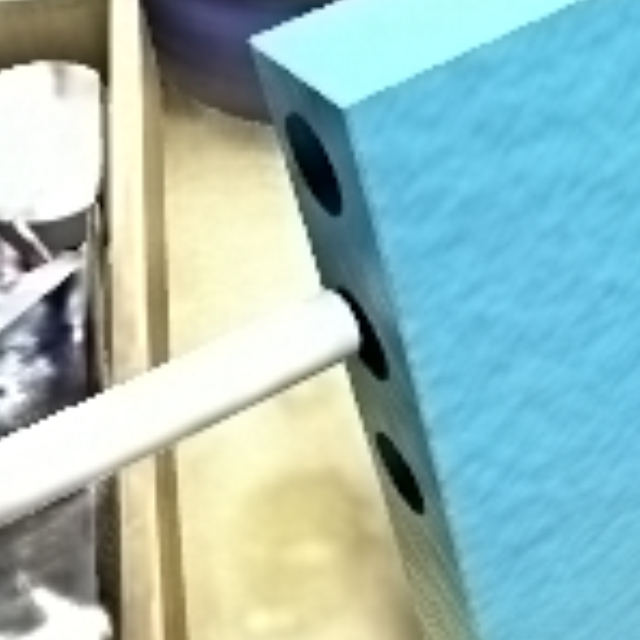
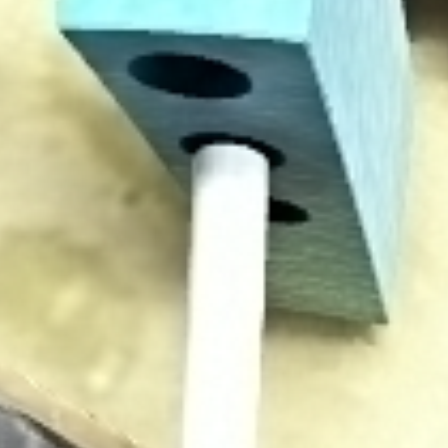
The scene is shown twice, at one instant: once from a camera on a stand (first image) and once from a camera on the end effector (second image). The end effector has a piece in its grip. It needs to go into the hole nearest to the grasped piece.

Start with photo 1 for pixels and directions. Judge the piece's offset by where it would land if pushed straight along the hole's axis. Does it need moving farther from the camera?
Yes.

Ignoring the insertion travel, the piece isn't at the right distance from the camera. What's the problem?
It's too close to the camera.

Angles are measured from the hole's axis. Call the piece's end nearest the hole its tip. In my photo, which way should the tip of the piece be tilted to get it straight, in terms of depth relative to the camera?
Toward the camera

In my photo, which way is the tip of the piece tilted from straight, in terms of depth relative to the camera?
Away from the camera

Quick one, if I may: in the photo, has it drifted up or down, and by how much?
Up, 2.3 mm

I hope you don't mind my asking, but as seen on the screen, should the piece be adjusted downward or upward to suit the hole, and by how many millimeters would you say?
Downward, 2.3 mm
